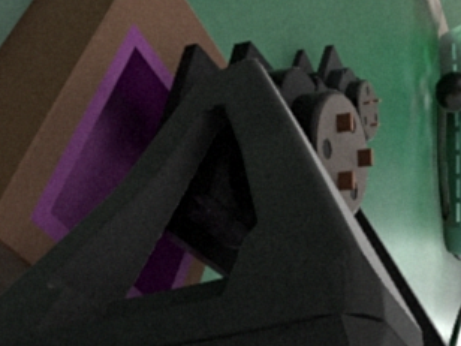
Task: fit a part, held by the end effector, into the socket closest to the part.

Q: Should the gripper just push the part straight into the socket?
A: No. Swing the part's rear end 2.6° away from the camera, pivoting on its leading end. Roll it 6.2° clockwise, as seen from its rear end. Shift the part 2.7 mm down in the image and 11.4 mm toward the camera. Then guide it straight in.

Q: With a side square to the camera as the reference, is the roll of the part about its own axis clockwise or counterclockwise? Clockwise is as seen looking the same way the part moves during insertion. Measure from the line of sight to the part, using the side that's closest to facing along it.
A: clockwise

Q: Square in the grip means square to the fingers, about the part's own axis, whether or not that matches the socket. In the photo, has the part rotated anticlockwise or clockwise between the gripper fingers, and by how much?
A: It has rotated 6.1° anticlockwise between the fingers.

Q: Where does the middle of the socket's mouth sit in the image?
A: (148, 181)

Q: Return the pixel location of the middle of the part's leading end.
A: (208, 167)

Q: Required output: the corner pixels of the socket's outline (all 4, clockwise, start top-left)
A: (135, 45), (219, 157), (163, 311), (49, 212)

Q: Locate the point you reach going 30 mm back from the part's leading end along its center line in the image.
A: (320, 157)

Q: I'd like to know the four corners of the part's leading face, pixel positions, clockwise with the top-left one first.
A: (184, 44), (267, 135), (231, 284), (128, 210)

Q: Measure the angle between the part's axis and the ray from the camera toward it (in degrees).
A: 53.9°

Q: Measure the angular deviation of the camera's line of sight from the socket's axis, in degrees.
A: 51.1°

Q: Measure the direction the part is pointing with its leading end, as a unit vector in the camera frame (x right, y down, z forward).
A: [-0.80, 0.16, 0.57]

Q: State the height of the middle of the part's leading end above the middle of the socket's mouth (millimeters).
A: 9.4 mm

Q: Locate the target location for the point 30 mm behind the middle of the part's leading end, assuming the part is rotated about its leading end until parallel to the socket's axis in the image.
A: (323, 161)

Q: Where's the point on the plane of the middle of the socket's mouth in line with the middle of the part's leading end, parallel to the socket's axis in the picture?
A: (176, 169)

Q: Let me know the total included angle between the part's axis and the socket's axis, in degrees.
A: 3.2°
